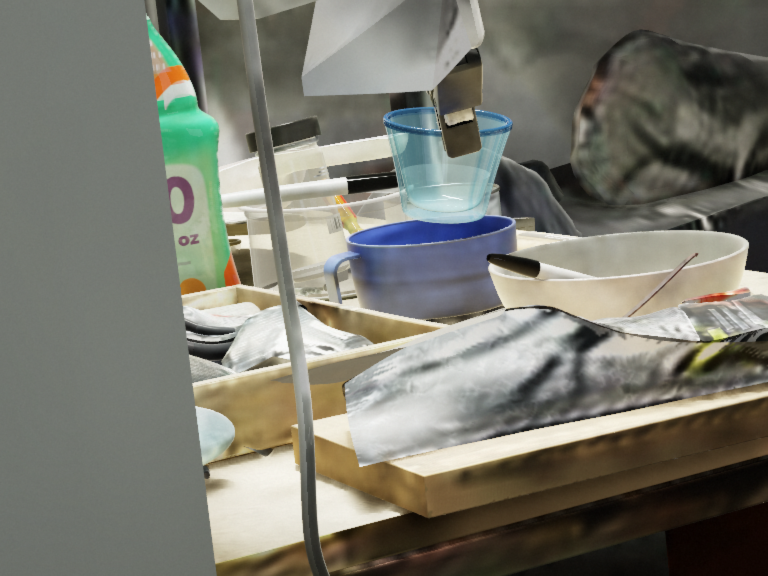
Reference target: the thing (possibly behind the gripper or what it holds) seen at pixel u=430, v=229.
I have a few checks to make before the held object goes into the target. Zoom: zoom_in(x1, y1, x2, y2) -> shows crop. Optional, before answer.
zoom_in(300, 0, 640, 340)
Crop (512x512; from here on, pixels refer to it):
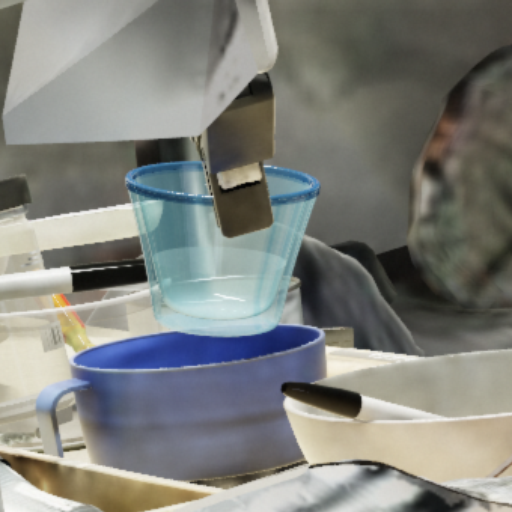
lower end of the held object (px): [216, 324]
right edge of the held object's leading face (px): [278, 325]
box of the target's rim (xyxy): [72, 324, 320, 369]
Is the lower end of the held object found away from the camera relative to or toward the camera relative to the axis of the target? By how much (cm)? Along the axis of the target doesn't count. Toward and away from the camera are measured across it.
Unclear from this view: probably between 0.0 cm and 1.7 cm away. I'd look again from closer, or from another side.
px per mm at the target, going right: 2.4
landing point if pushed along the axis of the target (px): [218, 339]
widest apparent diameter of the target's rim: 249 px
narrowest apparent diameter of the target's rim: 37 px
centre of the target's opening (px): [196, 346]
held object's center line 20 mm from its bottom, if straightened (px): [211, 276]
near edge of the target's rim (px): [198, 365]
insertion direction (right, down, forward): [0.11, 0.98, 0.17]
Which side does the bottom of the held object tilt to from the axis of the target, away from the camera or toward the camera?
away
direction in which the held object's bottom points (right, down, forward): [-0.03, 0.97, 0.25]
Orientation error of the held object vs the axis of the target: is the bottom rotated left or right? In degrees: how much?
left, 8 degrees
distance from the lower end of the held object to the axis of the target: 1.4 cm
